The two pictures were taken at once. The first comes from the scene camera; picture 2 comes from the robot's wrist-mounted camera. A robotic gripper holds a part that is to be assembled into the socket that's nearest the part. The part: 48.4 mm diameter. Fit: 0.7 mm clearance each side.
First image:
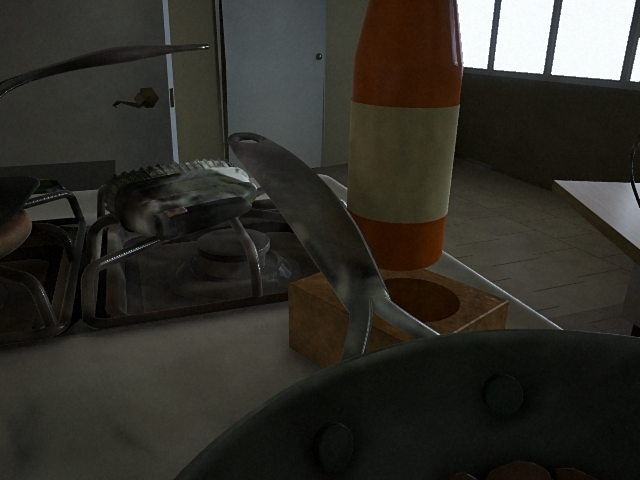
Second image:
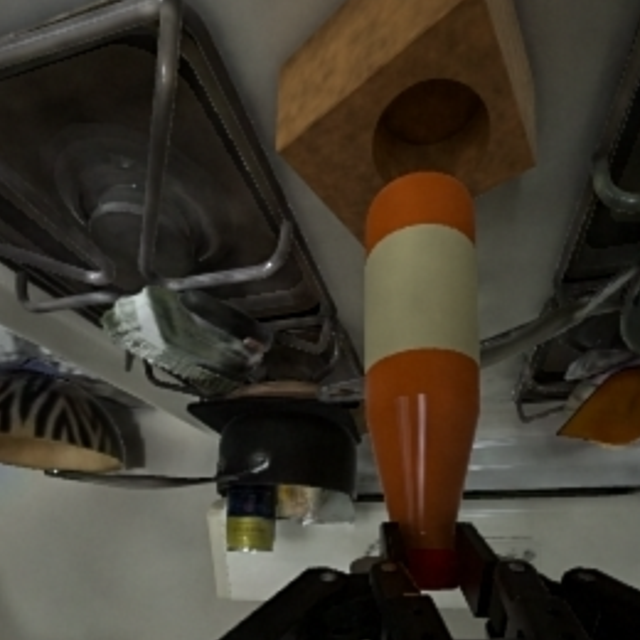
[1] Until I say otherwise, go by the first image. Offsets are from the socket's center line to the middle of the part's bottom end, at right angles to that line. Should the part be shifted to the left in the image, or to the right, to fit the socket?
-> It should be shifted to the right.
